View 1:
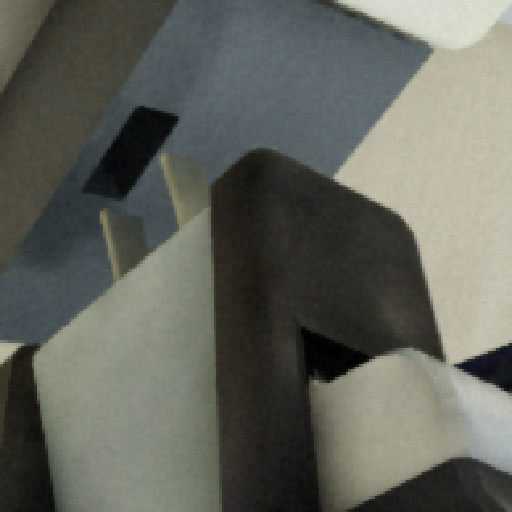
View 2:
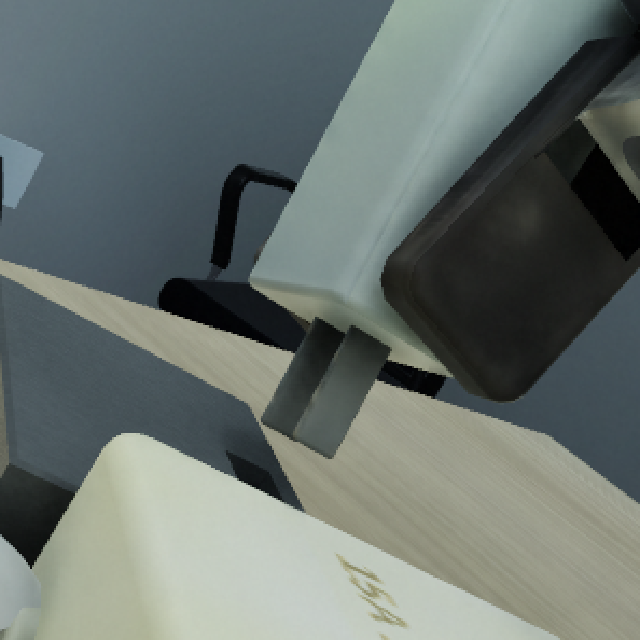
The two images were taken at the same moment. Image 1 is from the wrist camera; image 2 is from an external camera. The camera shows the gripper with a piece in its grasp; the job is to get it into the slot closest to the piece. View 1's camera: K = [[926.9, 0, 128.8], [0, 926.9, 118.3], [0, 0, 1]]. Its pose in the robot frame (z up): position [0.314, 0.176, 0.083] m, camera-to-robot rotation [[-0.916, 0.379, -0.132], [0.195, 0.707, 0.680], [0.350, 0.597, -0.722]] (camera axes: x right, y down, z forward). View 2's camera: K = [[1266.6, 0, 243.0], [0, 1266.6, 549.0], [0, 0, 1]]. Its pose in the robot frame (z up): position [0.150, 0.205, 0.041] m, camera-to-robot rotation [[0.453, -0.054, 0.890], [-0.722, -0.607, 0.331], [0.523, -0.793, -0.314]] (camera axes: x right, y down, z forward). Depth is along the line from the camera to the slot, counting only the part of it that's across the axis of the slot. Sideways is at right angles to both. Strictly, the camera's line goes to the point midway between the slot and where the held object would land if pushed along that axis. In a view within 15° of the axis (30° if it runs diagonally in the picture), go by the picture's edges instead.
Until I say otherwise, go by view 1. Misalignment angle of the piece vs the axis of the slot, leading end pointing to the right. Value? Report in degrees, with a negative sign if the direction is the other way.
12
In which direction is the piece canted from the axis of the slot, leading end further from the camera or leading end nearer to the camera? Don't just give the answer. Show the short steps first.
If it were straight, the piece would be seen about 48° from end-on
It's seen about 56° from end-on
Its rear end leans 56 - 48 = 8° further from the camera, so its leading end points nearer to the camera
=> Nearer
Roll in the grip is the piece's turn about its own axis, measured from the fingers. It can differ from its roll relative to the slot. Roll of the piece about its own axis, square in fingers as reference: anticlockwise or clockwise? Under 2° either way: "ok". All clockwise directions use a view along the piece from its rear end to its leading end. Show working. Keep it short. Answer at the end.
Across its leading end, its midline runs from (117, 216) to (184, 155)
Square in the fingers, that would run from (118, 217) to (183, 155)
So it's rolled about 1° clockwise
=> ok
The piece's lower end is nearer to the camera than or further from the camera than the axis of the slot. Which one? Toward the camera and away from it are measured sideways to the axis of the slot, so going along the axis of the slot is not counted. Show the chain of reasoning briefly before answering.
View 1: leading end at (149, 187), slot at (130, 154)
View 2: leading end at (294, 440), slot at (257, 484)
Let g be the gap along the axis, d the offset away from view 1's camera, and s the offset to the right in view 1
s ≈ 0.1 mm
In view 1 it looks 4.8 mm out along the axis: 0.72 g + 0.7 d = 4.8
In view 2 it looks 0.9 mm across the axis (right is positive): -0.98 d - 0.21 s = 0.9
Solving: g = 7.6 mm, d = -0.9 mm
=> Nearer
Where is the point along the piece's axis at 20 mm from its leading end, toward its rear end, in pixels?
(186, 329)
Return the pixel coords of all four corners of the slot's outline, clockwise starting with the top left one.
(137, 104), (181, 117), (123, 201), (80, 191)
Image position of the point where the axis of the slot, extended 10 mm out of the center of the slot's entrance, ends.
(158, 204)
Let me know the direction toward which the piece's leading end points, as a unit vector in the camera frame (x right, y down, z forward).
[-0.20, -0.76, 0.61]
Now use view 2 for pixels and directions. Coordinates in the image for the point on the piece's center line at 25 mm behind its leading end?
(388, 268)
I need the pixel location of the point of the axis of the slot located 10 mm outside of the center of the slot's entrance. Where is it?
(298, 421)
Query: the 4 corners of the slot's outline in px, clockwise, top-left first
(224, 449), (268, 471), (293, 521), (246, 497)
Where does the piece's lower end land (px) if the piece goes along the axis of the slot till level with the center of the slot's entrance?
(263, 488)
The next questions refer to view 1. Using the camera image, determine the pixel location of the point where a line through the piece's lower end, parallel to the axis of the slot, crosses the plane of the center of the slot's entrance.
(128, 150)
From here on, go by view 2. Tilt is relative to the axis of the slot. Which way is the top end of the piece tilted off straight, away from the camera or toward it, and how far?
Away from the camera, 14 degrees
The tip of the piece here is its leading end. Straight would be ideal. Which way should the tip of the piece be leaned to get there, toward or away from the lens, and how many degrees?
Away from the lens, 14°
